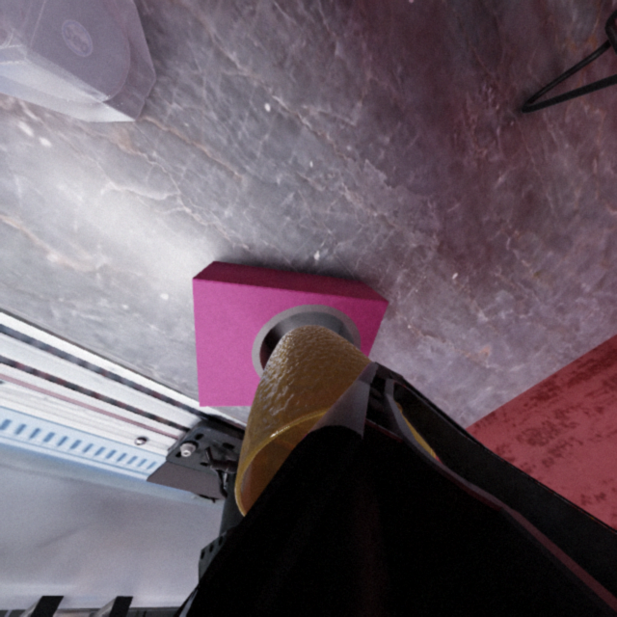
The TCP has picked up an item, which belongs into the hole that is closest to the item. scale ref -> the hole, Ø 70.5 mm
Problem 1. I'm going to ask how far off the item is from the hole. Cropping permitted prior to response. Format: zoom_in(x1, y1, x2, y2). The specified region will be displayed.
zoom_in(220, 270, 390, 440)
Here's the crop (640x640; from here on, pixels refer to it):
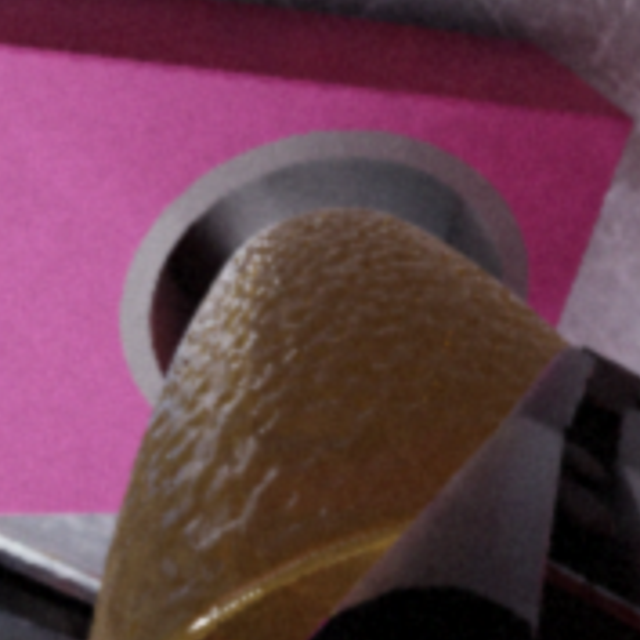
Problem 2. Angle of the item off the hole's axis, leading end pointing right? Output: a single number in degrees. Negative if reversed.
0
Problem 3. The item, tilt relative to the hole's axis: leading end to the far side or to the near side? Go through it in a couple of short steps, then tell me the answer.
Leading end at (334,322)
30 mm back along its center line: (362,431)
If it were straight, that would be at (366,444)
The difference has a component of 12.6 px to the near side
At about 4.58 px/mm, that's 12.6 / 4.58 = 2.8 mm
Its rear end leans asin(2.8 / 30) = 5° that way, so its leading end points to the far side
Final answer: Far side
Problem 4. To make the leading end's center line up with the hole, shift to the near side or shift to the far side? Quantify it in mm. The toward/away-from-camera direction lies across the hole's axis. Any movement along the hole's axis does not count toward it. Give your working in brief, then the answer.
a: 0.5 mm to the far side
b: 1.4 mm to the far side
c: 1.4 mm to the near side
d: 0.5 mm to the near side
Leading end at (334,322), hole at (332,317)
Gap along the axis ≈ 3.0 mm
Pushed straight in, it lands at (332,312)
Its miss has a component of 5.6 px to the near side
Scale that way ≈ 4.03 px/mm
Offset = 5.6 / 4.03 = 1.4 mm
Final answer: b
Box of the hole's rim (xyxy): [150, 158, 503, 449]
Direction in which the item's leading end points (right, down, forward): [-0.14, -0.35, 0.93]
